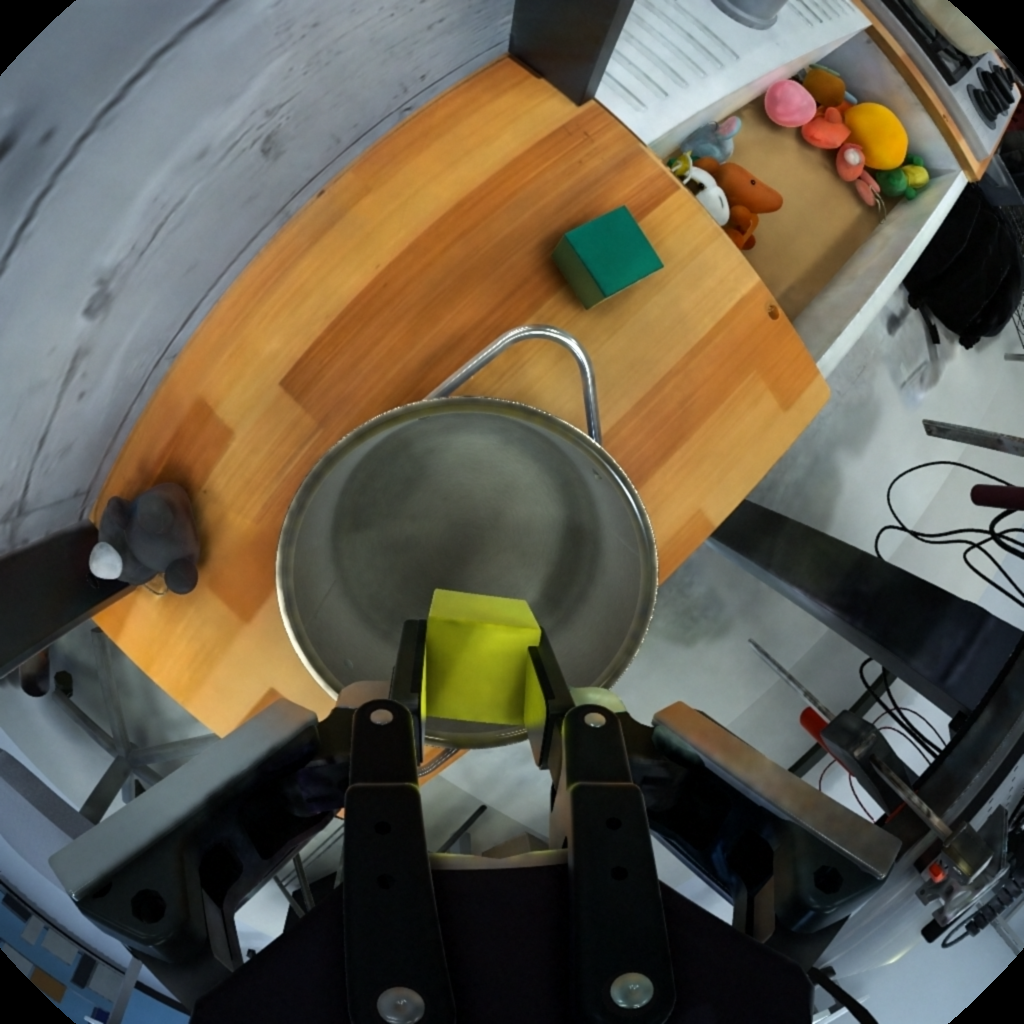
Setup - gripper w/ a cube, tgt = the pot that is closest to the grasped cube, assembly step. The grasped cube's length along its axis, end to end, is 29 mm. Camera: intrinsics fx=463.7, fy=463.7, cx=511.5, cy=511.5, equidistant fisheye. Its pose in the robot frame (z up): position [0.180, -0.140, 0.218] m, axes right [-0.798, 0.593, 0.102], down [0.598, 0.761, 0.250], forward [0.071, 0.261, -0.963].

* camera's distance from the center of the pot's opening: 15.0 cm
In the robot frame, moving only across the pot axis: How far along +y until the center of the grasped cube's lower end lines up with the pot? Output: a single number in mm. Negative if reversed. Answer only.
-8.8
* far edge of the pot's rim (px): [476, 745]
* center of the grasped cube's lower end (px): [474, 637]
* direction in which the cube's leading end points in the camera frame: [-0.11, -0.08, 0.99]
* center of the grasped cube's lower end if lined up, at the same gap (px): [468, 610]
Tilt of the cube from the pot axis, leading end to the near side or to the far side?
far side
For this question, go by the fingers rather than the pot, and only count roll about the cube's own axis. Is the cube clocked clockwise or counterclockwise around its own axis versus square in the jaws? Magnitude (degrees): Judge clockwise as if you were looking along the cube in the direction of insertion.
clockwise, 6°
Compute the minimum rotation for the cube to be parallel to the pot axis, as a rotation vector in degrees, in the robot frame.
[-8, 6, 0]
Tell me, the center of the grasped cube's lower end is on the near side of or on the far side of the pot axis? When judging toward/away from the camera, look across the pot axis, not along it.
far side
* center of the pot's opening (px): [467, 602]
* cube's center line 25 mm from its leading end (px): [477, 668]
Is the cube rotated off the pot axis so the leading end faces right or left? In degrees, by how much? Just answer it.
0°
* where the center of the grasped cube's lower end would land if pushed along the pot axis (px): [474, 629]
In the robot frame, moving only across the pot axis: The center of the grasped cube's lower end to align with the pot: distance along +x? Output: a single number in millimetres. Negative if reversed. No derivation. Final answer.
-4.5
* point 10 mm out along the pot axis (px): [468, 617]
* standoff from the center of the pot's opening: 5.4 mm
